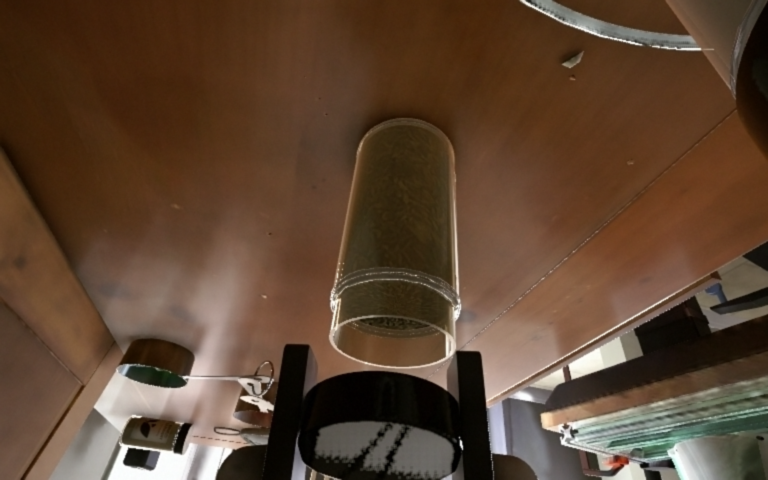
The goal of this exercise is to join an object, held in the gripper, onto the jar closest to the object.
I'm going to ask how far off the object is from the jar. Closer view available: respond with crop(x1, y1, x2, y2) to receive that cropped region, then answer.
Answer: crop(250, 230, 500, 480)
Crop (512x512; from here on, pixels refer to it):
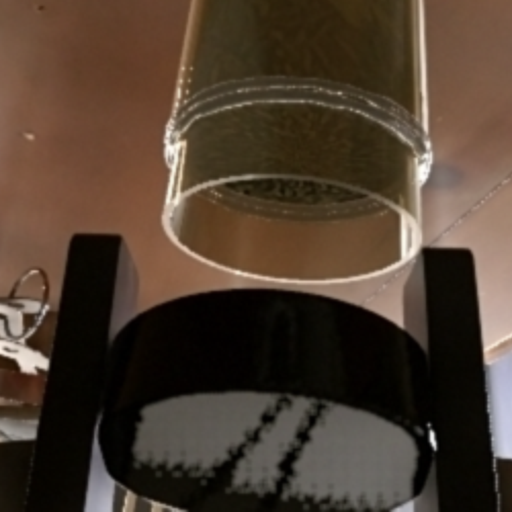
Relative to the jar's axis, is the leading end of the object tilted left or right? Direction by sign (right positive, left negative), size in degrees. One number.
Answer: -1.3
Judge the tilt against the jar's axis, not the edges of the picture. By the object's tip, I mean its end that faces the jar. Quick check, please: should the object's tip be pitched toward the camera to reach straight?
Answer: Yes
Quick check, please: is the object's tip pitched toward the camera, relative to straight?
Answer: No
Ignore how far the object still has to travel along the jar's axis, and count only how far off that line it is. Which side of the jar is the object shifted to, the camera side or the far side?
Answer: The far side, 1.8 mm.
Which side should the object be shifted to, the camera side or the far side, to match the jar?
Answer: The camera side, 1.8 mm.
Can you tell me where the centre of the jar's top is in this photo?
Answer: [290, 235]
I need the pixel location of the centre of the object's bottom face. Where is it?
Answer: [269, 373]
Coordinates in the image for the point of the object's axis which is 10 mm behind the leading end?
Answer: [265, 447]
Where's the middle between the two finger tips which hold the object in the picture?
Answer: [272, 252]
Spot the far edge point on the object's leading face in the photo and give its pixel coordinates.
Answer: [265, 439]
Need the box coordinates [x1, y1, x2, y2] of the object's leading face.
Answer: [109, 286, 431, 440]
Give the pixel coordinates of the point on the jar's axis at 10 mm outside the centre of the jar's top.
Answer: [286, 300]
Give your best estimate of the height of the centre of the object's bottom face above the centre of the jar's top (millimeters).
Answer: 19.8
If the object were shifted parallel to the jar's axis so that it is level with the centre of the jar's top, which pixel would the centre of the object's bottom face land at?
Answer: [280, 238]
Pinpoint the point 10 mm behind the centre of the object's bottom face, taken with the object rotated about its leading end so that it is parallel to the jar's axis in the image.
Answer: [263, 451]
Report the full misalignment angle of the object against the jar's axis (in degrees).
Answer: 10.8
